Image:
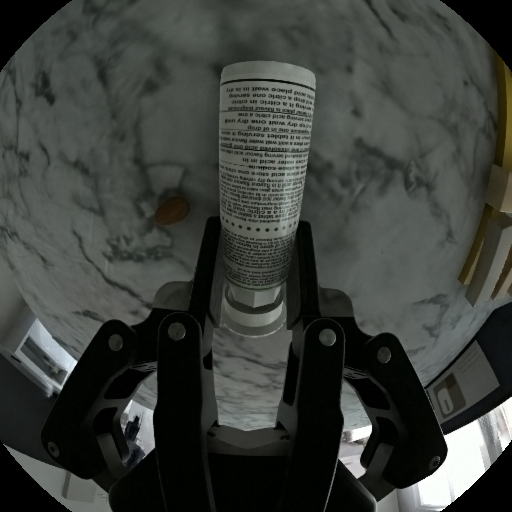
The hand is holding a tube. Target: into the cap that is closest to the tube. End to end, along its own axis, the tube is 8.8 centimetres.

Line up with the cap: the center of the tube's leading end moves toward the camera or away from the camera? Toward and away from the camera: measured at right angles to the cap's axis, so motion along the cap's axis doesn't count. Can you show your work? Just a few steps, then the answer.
Leading end at [254, 288], cap at [254, 292]
Gap along the axis ≈ 4.1 mm
Pushed straight in, it lands at [254, 294]
Its miss has a component of 2.2 px toward the camera
Scale that way ≈ 1.38 px/mm
Offset = 2.2 / 1.38 = 1.6 mm
Final answer: Away

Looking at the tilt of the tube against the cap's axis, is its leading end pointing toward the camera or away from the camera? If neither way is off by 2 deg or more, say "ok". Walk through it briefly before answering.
Leading end at [254, 288]
50 mm back along its center line: [261, 181]
If it were straight, that would be at [260, 179]
The difference has a component of 2.1 px toward the camera
At about 0.58 px/mm, that's 2.1 / 0.58 = 3.6 mm
Its tail end leans asin(3.6 / 50) = 4° that way, so its leading end points away from the camera
Final answer: Away
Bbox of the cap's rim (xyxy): [228, 277, 279, 311]
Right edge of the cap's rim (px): [280, 294]
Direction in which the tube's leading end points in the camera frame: [-0.05, 0.81, 0.59]
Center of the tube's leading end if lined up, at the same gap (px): [254, 286]
